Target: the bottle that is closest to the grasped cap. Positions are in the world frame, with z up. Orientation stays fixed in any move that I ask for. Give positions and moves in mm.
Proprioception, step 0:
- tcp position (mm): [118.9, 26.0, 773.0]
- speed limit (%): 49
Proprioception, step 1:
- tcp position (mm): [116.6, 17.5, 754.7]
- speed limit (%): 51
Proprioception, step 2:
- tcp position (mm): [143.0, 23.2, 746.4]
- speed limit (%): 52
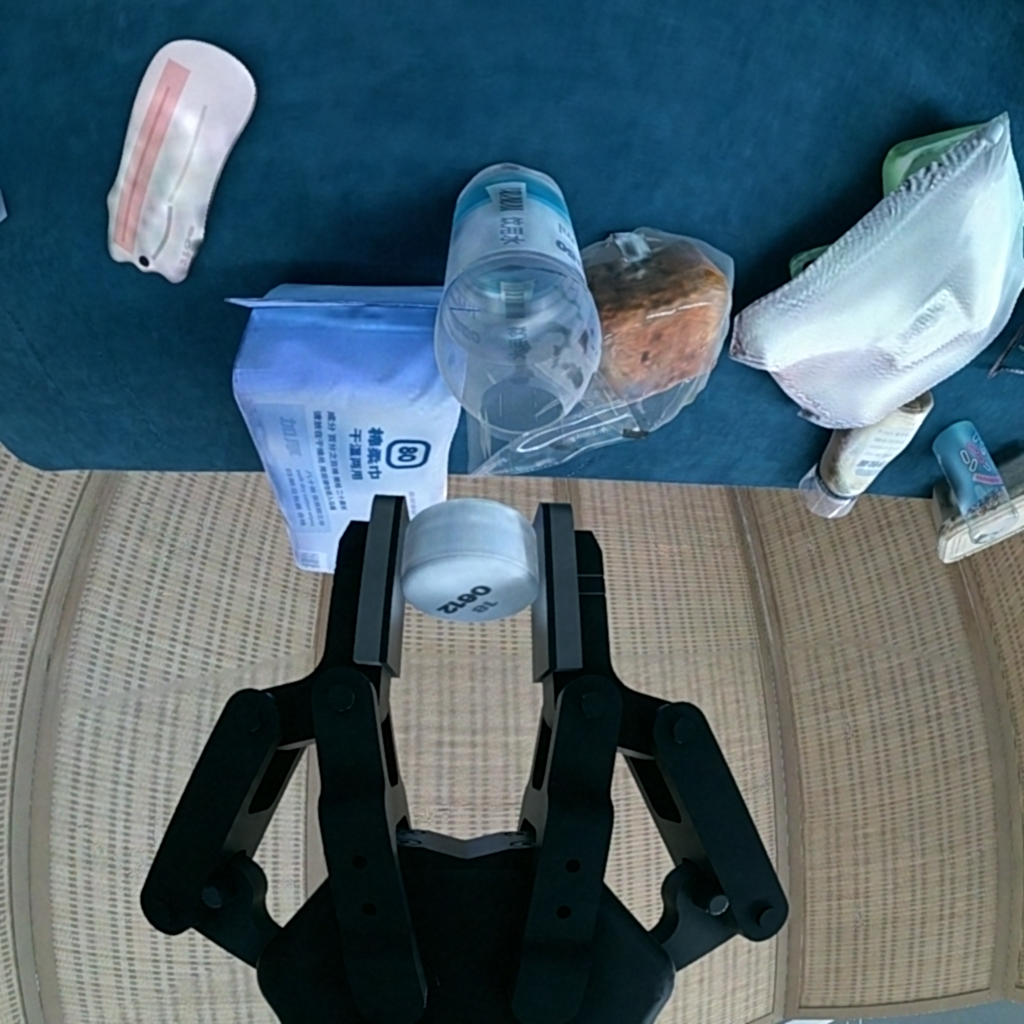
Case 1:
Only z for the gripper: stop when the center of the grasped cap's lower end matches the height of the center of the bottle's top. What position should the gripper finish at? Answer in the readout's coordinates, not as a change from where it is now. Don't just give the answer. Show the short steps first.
Now at [143.0, 23.2, 746.4]
Move by [0.0, 0.0, -33.5]
x: 143.0 + 0.0 = 143.0
y: 23.2 + 0.0 = 23.2
z: 746.4 - 33.5 = 712.9
So: [143.0, 23.2, 712.9]
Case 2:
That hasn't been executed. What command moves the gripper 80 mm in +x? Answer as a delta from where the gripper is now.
[80.0, 0.0, 0.0]
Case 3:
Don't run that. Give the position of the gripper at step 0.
[118.9, 26.0, 773.0]
